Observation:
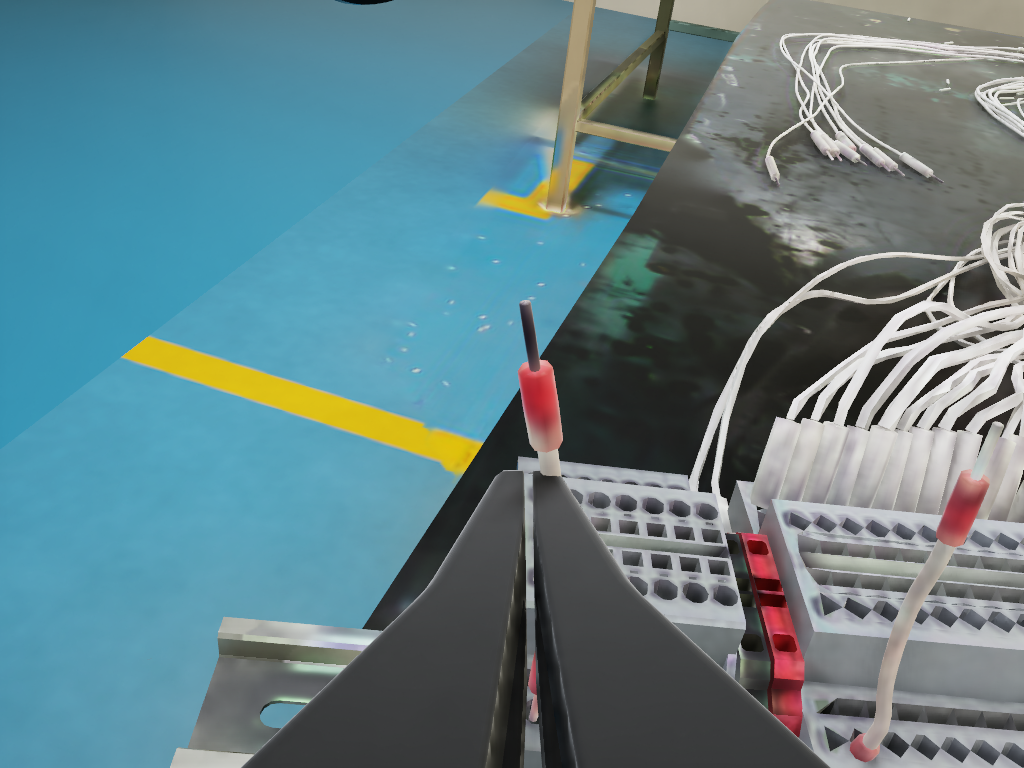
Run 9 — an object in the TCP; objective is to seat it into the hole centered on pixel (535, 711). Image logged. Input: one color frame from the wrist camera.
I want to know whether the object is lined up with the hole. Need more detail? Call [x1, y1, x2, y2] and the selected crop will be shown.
[420, 568, 620, 768]
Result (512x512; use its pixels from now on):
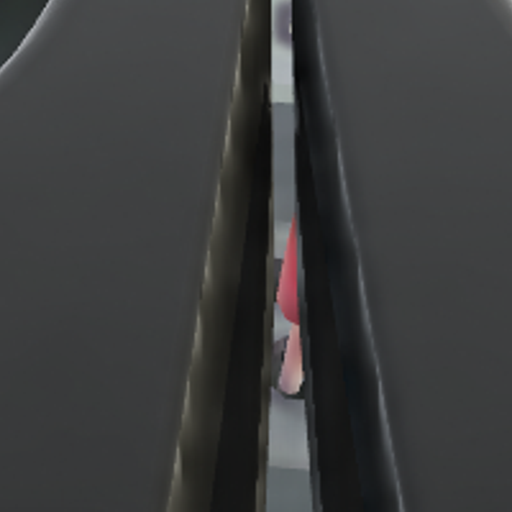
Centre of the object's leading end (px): (291, 385)
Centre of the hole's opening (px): (294, 368)
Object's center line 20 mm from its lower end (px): (282, 180)
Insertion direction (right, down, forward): [-0.11, 0.83, 0.55]
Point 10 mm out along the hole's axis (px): (315, 261)
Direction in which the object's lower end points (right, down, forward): [0.04, 0.79, 0.61]
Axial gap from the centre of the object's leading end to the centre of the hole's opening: 1.5 mm
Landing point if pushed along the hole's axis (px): (289, 400)
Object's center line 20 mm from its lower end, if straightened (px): (334, 160)
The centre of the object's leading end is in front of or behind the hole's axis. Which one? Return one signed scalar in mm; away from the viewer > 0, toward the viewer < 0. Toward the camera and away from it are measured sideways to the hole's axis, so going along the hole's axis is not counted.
-2.4
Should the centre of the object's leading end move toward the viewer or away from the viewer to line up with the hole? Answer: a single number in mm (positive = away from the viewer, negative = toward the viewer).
2.4
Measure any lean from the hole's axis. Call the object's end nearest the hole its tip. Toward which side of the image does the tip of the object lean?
Right
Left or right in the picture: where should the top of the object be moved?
Right
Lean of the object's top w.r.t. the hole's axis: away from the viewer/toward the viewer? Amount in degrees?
Toward, 6°
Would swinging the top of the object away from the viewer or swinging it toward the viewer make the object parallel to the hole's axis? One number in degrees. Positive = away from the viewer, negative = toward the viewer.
6
